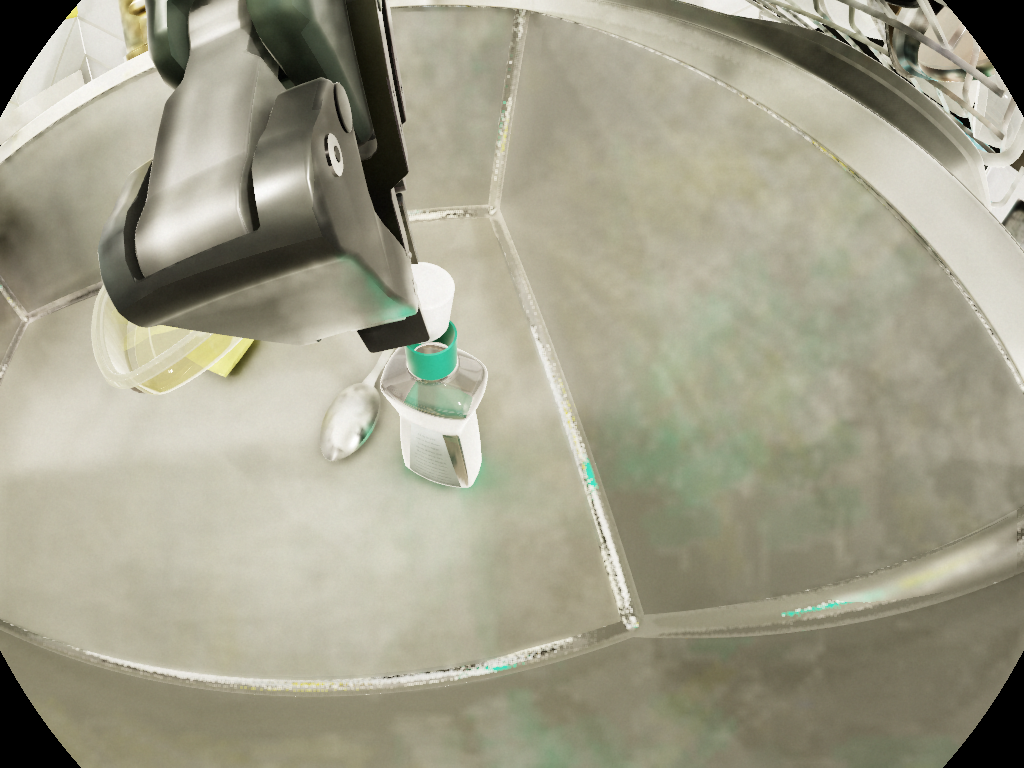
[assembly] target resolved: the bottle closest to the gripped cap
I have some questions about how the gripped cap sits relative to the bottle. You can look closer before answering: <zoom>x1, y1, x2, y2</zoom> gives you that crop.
<zoom>360, 250, 490, 380</zoom>
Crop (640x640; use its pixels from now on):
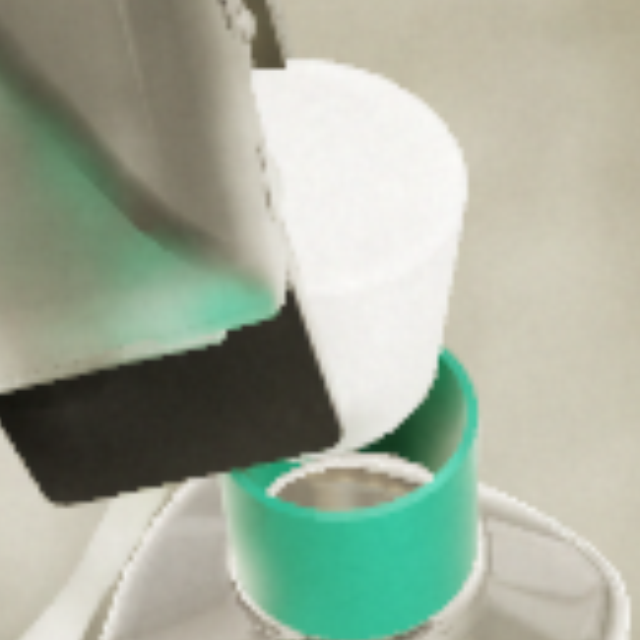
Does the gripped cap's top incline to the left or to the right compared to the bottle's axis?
right
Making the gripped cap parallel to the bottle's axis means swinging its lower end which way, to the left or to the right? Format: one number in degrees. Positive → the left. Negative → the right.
-7.2
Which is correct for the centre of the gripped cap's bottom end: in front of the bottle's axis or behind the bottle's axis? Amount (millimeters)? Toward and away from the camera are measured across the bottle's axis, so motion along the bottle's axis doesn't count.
4.9 mm behind
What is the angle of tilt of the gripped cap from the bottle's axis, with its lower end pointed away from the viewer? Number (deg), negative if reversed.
+2.7
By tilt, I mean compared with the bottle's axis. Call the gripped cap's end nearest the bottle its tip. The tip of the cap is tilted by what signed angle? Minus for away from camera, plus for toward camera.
-2.7°
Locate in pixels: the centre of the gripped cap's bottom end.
[284, 338]
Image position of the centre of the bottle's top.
[344, 414]
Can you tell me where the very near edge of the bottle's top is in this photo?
[356, 520]
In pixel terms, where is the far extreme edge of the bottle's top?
[334, 316]
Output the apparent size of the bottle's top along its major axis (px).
266
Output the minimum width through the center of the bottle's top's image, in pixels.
201
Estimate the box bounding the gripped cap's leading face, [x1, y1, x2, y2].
[129, 226, 437, 462]
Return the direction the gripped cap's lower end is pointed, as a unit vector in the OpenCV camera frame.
[-0.24, 0.53, 0.82]
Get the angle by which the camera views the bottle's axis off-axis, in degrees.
41.0
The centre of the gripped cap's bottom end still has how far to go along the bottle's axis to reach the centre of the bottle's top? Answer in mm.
3.7 mm
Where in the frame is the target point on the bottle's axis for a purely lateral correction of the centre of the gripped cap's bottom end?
[341, 381]
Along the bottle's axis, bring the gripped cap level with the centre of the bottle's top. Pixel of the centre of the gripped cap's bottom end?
[288, 371]
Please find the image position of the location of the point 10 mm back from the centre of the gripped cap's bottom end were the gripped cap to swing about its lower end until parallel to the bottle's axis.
[274, 242]
